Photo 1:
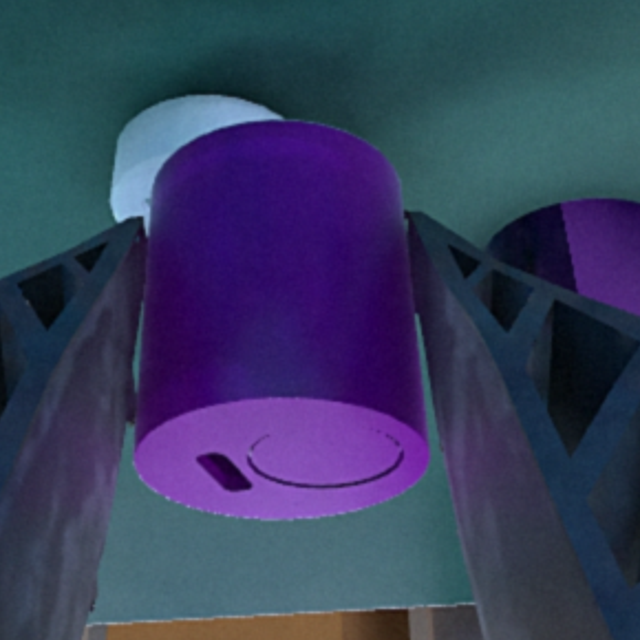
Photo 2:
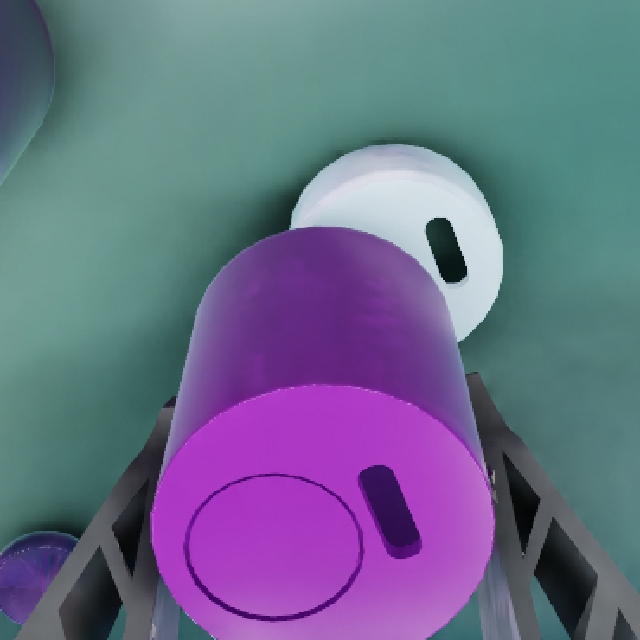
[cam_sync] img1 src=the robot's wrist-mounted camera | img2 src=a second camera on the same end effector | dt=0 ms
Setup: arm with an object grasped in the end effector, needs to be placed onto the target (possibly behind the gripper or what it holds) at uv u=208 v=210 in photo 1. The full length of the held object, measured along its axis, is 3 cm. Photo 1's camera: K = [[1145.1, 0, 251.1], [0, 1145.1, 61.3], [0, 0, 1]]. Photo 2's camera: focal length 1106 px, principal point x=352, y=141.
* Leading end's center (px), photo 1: x=276, y=196
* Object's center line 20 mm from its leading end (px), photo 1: x=279, y=364
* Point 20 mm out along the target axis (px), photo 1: x=199, y=368
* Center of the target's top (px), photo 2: x=396, y=270
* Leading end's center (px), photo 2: x=323, y=344
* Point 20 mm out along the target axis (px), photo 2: x=416, y=370
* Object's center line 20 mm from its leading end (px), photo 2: x=323, y=458
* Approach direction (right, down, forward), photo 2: [-0.05, -0.34, 0.94]
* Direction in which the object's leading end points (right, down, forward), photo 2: [-0.02, -0.33, 0.94]
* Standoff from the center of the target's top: 3.0 mm
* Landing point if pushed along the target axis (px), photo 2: x=323, y=330
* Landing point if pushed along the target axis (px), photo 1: x=276, y=175
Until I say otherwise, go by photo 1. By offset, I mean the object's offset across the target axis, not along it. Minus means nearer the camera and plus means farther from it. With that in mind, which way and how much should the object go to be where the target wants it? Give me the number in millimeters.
+7.2 mm
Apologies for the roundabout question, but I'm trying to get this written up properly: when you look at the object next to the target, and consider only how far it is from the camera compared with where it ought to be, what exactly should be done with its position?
Move it farther from the camera
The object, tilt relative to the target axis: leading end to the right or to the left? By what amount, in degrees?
1° left
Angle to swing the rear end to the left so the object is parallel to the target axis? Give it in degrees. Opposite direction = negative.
1
